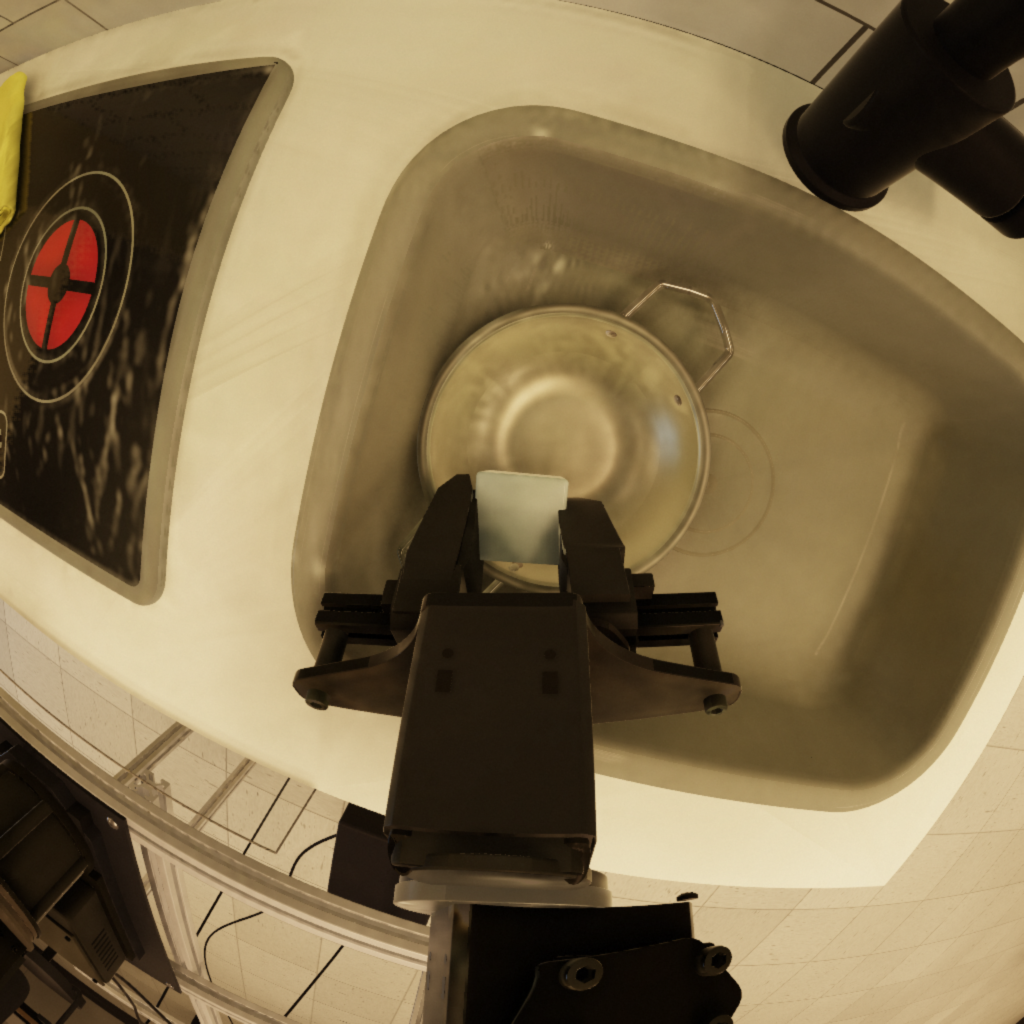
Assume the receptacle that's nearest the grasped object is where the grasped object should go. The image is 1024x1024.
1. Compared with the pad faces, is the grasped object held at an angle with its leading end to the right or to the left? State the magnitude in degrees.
0°
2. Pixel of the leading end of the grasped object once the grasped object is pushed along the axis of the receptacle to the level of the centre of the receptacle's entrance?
[524, 505]
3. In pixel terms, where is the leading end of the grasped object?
[523, 509]
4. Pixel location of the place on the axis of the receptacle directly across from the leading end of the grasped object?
[564, 453]
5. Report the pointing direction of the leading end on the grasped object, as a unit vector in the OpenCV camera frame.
[0.06, -0.12, 0.99]
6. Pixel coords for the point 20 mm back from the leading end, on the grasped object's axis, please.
[520, 517]
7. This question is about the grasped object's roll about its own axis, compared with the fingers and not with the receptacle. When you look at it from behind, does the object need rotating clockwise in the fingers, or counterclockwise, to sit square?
counterclockwise
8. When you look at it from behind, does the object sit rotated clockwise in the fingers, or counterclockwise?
clockwise
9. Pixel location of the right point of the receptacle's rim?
[700, 455]
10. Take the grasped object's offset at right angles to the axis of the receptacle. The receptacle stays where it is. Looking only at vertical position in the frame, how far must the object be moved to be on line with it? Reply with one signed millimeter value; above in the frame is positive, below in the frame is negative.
+17.8 mm
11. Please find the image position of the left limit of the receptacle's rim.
[425, 451]
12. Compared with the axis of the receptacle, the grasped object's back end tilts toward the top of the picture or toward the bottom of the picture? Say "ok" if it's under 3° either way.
Up
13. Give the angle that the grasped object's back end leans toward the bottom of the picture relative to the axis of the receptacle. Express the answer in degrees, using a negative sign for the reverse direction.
-4
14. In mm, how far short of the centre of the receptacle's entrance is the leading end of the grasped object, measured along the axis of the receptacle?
Can't tell exactly from nearly end-on: roughly 3 to 21 mm. A side view would settle it.
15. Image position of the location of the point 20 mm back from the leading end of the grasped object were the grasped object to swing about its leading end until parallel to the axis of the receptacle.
[519, 522]
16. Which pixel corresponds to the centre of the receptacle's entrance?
[563, 451]
